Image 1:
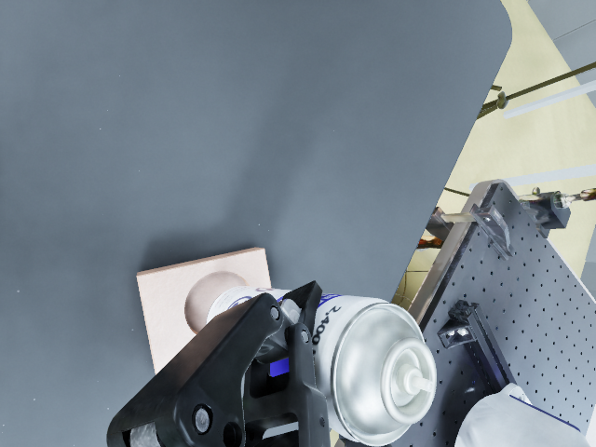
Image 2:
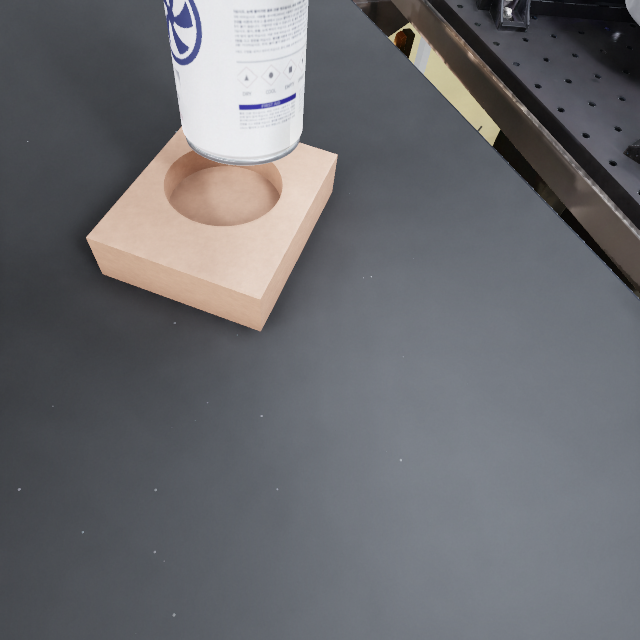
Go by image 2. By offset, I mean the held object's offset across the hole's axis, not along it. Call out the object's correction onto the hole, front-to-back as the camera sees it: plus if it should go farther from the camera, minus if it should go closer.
-2.6 mm
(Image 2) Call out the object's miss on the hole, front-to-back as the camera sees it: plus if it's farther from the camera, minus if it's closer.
+2.6 mm
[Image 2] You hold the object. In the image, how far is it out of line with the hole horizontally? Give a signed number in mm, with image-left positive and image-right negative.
-12.1 mm
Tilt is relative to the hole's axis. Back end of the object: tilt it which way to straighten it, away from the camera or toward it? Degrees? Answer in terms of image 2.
Toward the camera, 8.9°
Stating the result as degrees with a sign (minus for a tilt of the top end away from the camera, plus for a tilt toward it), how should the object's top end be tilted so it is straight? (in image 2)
+8.9°
